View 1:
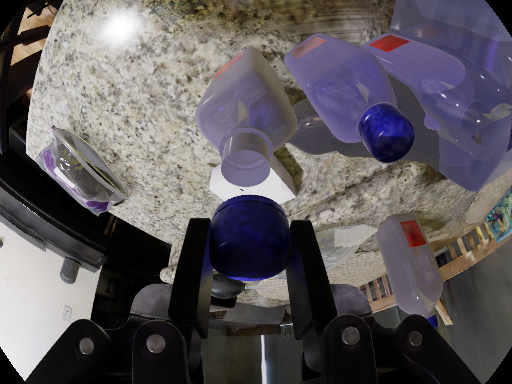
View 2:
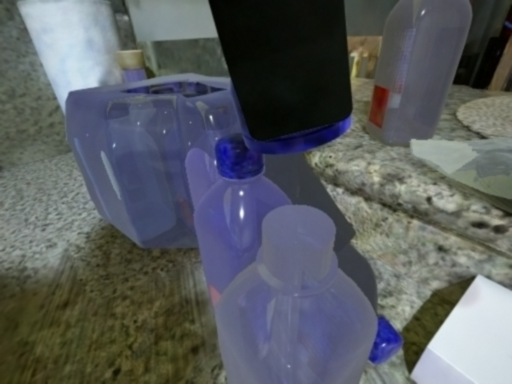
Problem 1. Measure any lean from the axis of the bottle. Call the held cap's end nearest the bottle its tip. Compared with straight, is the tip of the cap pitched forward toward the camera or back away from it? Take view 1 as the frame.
The tip is pitched back away from the camera.
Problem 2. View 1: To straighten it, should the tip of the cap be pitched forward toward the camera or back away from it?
The tip should be pitched forward toward the camera.
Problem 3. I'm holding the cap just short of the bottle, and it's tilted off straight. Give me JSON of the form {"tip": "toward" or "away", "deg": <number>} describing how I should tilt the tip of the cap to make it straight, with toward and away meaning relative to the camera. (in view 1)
{"tip": "toward", "deg": 12}
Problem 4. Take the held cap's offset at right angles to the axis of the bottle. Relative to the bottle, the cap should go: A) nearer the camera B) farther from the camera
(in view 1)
B
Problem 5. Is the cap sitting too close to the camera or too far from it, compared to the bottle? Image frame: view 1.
Too close
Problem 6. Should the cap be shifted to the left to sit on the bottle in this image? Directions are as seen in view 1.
Yes
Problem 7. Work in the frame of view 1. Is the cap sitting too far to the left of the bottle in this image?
No
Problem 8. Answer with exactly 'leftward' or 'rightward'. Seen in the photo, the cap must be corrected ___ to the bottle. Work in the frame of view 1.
leftward
